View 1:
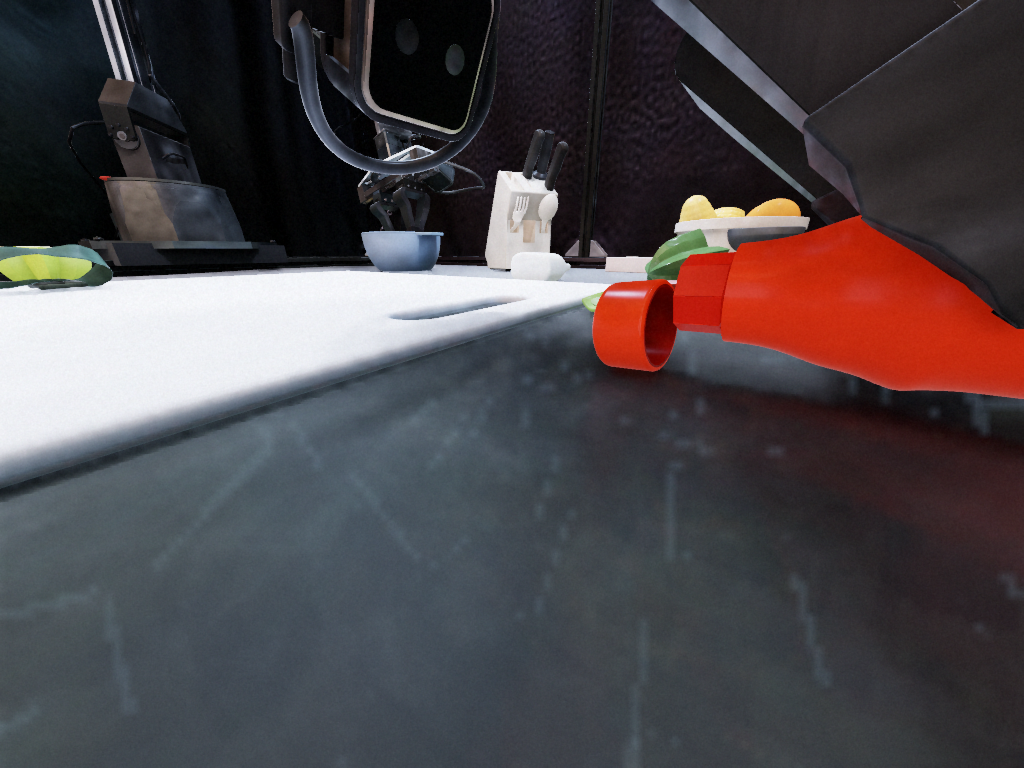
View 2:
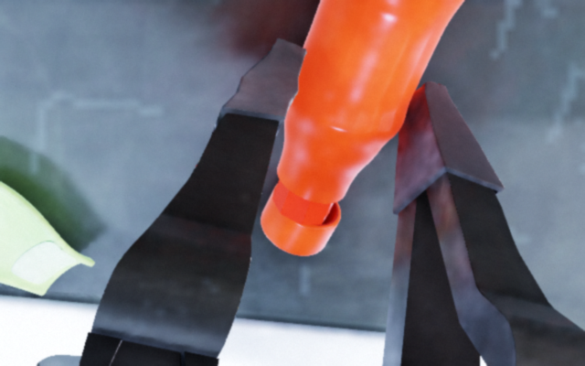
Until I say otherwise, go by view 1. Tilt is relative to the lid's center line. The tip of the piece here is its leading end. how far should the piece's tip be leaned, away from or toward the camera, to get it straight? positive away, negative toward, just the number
+4°

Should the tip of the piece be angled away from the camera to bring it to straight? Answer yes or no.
yes

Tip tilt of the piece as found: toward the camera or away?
As found, the tip is tilted 4° toward the camera.

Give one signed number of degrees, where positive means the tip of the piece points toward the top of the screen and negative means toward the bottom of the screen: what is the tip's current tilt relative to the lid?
3

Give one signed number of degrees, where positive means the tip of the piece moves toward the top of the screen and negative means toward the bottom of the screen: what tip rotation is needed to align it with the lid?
-3

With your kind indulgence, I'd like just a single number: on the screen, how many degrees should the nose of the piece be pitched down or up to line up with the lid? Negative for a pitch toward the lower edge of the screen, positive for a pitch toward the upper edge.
-3°

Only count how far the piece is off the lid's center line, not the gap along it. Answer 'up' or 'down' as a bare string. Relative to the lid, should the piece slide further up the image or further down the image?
down

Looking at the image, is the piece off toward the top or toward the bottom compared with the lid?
It's off toward the top of the image.

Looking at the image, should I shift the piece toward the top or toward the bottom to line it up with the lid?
Shift it toward the bottom of the image.

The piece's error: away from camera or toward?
Away from the camera.

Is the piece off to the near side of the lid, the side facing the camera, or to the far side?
far

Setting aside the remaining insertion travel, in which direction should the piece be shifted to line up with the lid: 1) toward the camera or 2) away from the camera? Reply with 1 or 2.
1
